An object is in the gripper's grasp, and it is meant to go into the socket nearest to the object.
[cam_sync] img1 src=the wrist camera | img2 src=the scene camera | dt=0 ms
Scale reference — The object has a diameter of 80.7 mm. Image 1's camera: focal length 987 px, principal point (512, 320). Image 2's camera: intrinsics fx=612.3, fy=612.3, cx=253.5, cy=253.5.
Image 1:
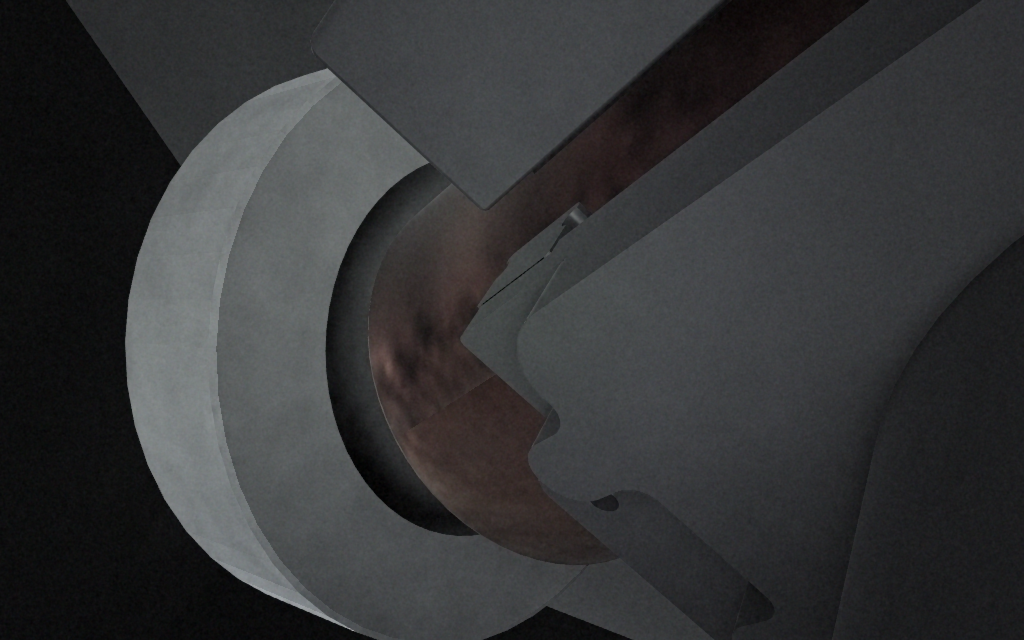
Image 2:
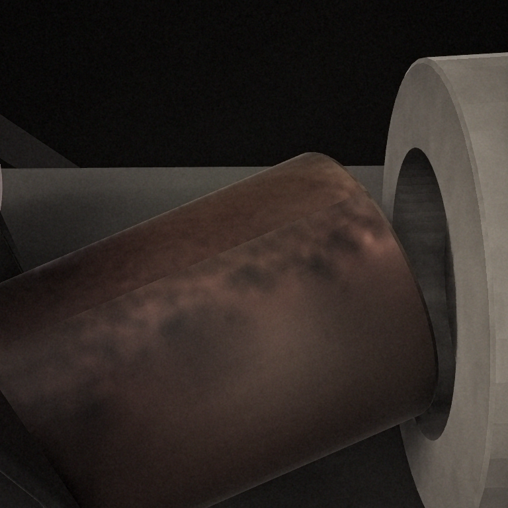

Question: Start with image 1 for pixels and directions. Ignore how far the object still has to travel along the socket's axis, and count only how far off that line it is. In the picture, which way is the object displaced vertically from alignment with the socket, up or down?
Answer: Down
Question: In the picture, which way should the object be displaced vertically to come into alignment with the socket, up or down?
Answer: Up
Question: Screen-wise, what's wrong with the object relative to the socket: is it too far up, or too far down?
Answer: It's too far down on the screen.
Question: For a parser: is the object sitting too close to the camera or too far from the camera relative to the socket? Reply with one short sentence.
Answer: It is too far from the camera.
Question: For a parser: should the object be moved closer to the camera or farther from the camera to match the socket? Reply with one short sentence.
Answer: It should be moved closer to the camera.
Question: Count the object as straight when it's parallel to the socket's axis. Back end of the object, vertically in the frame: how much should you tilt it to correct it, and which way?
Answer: 22.4°, down
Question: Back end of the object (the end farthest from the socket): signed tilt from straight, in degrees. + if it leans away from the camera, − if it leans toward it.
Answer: -11.1°
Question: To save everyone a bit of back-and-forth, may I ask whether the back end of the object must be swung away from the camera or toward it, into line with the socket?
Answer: Away
